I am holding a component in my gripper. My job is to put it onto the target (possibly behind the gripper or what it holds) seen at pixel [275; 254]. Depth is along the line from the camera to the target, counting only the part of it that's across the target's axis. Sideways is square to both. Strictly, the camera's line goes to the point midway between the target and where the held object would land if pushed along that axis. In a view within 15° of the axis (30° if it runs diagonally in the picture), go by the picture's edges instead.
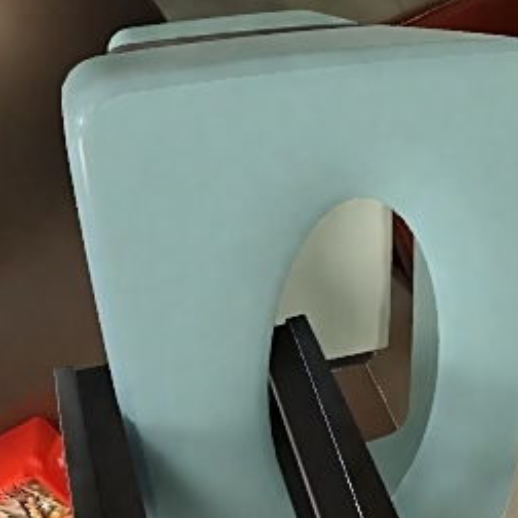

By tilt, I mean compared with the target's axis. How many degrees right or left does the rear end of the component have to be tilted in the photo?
6° left.
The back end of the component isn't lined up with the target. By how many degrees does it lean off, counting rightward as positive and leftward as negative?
+6°
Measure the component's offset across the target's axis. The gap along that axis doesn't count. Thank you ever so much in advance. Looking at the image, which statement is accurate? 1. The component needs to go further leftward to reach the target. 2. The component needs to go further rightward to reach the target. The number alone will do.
2
